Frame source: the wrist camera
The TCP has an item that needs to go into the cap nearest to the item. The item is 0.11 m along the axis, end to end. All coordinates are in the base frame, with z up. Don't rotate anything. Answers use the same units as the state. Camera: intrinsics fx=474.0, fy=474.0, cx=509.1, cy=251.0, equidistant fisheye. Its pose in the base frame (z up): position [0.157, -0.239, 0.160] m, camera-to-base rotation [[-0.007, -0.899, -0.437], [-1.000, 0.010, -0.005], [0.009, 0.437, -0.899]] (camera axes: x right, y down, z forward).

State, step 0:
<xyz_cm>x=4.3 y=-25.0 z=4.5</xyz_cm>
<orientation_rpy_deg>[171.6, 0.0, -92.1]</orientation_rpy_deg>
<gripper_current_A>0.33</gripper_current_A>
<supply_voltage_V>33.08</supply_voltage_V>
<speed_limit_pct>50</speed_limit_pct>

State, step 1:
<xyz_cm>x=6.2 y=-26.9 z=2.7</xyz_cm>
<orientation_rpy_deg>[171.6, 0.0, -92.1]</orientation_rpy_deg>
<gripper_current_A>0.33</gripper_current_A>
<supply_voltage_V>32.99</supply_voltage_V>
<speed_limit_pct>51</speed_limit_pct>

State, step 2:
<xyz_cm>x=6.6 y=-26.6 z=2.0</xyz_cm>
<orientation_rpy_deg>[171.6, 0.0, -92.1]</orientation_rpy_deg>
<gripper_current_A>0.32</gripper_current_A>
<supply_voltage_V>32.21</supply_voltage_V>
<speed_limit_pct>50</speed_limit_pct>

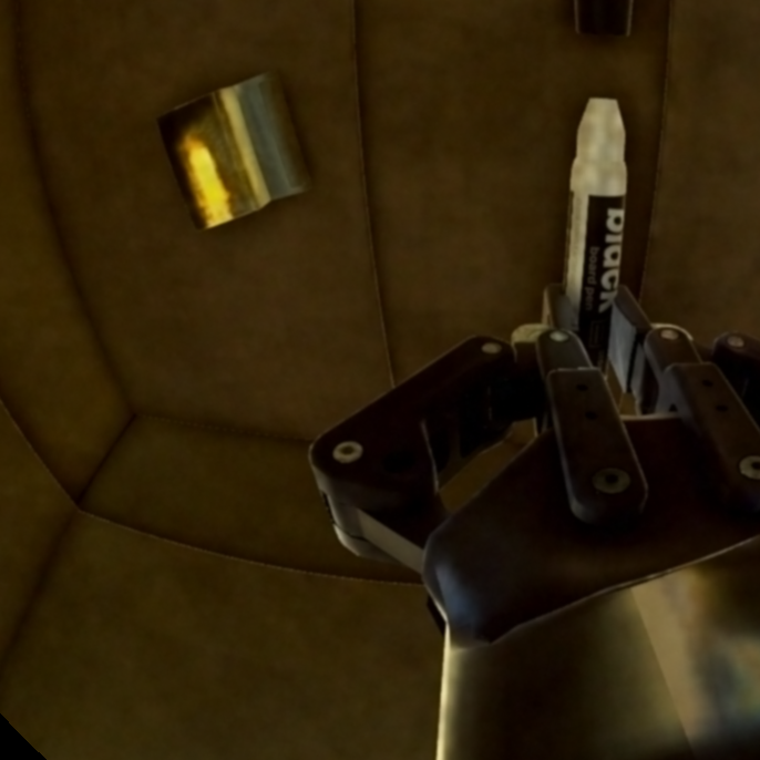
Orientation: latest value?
[171.6, 0.0, -92.1]
